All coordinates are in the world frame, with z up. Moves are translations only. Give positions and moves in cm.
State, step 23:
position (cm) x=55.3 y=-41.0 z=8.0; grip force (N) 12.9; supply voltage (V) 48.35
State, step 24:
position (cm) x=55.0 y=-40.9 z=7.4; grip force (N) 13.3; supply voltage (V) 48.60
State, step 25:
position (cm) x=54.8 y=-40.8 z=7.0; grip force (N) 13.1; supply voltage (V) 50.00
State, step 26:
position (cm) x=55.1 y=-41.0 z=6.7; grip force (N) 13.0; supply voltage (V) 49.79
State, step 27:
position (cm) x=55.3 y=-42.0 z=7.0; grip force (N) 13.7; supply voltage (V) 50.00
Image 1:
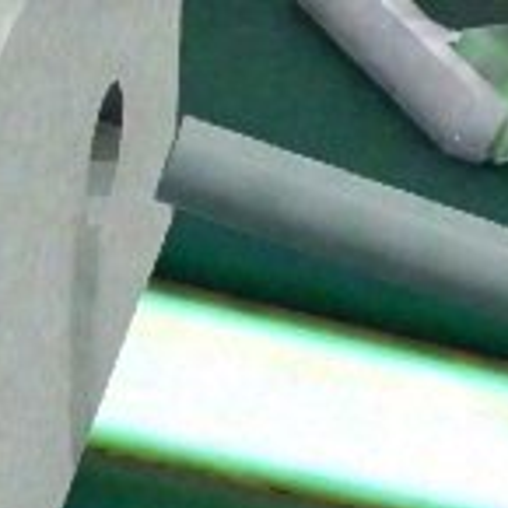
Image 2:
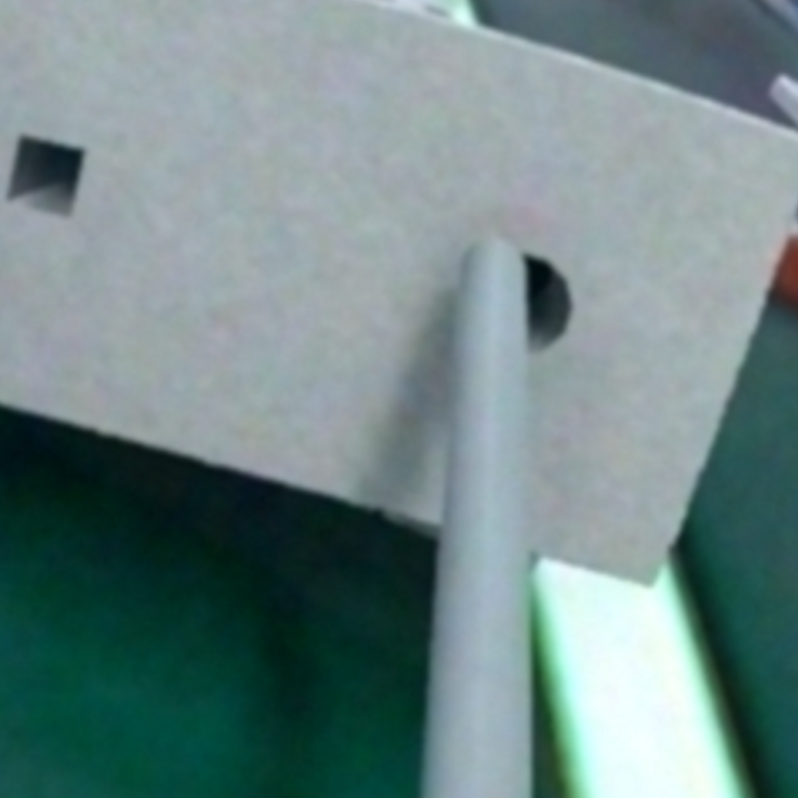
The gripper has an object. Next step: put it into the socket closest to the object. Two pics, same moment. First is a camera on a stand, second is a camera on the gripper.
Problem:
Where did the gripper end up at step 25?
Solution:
x=54.8 y=-40.8 z=7.0
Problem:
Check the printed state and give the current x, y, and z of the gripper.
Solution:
x=55.3 y=-42.0 z=7.0
